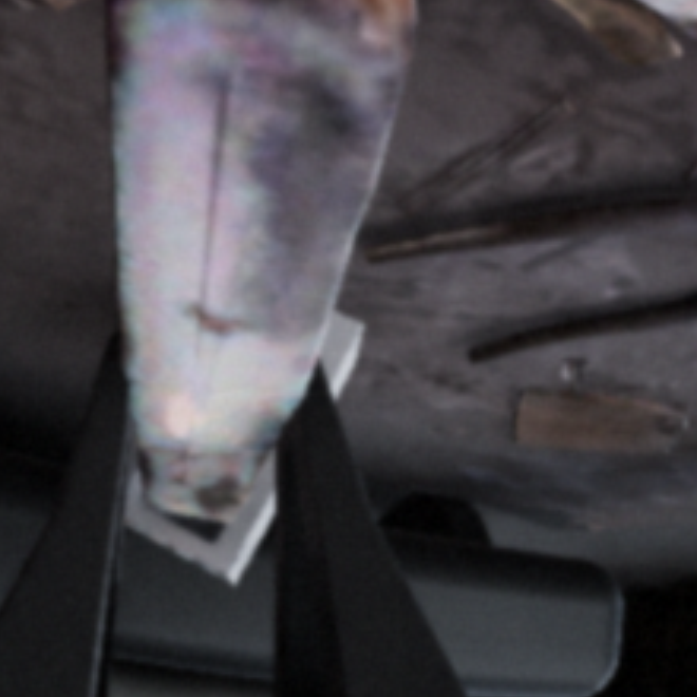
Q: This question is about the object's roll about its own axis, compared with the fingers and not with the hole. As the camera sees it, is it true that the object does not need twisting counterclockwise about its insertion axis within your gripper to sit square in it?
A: No

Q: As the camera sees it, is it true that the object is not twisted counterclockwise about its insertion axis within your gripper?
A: Yes

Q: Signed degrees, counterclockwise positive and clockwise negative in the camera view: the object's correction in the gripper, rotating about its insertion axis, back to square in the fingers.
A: 9°

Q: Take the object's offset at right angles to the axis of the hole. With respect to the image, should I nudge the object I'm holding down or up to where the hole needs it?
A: up

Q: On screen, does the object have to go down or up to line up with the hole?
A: Up

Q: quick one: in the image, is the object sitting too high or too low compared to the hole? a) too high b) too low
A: b

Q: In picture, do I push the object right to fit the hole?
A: No

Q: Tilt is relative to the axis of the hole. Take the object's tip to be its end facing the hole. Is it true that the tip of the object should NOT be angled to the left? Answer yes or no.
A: yes

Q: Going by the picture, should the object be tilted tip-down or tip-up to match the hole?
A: tip-up

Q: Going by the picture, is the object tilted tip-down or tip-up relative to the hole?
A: tip-down

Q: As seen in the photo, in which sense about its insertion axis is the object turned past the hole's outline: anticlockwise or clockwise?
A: anticlockwise

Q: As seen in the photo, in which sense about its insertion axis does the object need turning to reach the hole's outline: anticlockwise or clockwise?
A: clockwise

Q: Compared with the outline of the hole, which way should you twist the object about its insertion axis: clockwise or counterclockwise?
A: Twist it clockwise.
